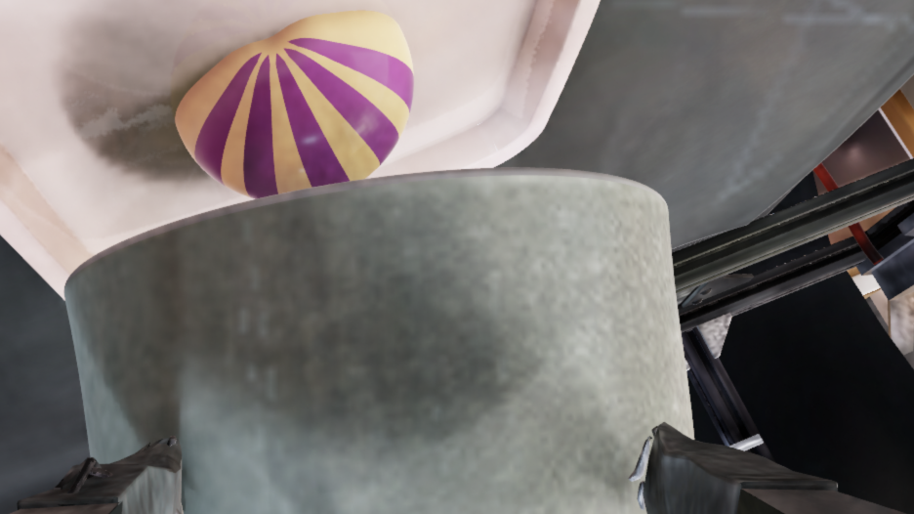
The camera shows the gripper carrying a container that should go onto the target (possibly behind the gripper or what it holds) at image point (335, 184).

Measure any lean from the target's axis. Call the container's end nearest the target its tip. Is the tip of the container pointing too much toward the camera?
Yes

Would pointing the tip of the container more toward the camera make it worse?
Yes

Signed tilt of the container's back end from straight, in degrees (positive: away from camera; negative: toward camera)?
+7°

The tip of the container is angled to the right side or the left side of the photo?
It is angled to the right side.

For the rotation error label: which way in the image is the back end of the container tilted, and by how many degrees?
Left, 15°

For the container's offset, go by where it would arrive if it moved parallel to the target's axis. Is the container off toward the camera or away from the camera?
toward the camera

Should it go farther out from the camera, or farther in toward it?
Farther out from the camera, 5 mm.
